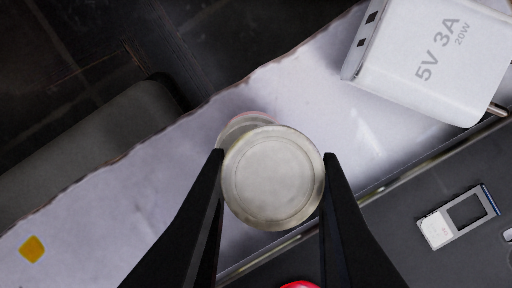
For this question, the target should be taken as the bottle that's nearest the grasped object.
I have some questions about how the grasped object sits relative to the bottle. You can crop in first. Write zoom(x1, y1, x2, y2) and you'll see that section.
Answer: zoom(200, 80, 370, 250)
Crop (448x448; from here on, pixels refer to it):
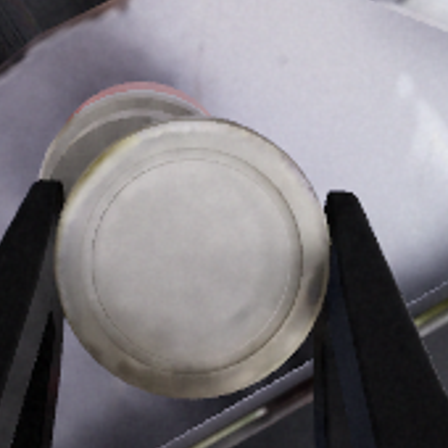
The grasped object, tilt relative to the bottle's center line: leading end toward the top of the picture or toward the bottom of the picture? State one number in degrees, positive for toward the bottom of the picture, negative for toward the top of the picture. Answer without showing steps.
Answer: +5
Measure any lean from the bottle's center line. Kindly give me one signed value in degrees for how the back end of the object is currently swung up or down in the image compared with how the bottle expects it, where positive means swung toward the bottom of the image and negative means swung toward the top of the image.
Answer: -5°
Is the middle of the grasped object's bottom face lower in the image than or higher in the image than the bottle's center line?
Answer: Lower
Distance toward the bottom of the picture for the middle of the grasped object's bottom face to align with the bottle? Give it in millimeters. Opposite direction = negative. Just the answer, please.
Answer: -3.2
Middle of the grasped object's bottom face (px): (191, 246)
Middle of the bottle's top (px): (138, 213)
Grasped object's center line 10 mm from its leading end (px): (190, 261)
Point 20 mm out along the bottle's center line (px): (135, 254)
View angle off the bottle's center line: 13°
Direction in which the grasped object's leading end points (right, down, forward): [0.06, -0.10, 0.99]
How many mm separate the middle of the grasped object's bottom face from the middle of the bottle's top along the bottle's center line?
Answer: Can't tell exactly when looking along the axis: probably 0 to 13 mm. A side view would settle it.
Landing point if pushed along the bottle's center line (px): (191, 238)
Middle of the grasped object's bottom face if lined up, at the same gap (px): (138, 220)
